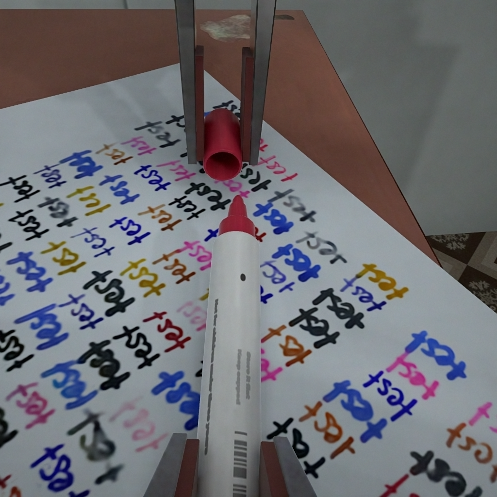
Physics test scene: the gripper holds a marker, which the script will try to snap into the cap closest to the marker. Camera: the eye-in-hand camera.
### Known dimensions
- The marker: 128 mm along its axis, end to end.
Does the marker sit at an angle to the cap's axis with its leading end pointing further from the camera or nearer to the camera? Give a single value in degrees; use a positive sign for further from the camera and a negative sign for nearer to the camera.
0

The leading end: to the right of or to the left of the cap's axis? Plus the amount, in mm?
right, 6 mm

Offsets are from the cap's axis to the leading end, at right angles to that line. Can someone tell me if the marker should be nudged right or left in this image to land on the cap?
It should be nudged left.
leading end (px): (238, 195)
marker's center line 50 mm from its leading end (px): (234, 300)
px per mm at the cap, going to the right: 2.4
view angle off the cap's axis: 38°
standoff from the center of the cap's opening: 19 mm
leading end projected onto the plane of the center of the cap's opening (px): (236, 164)
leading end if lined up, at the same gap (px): (223, 196)
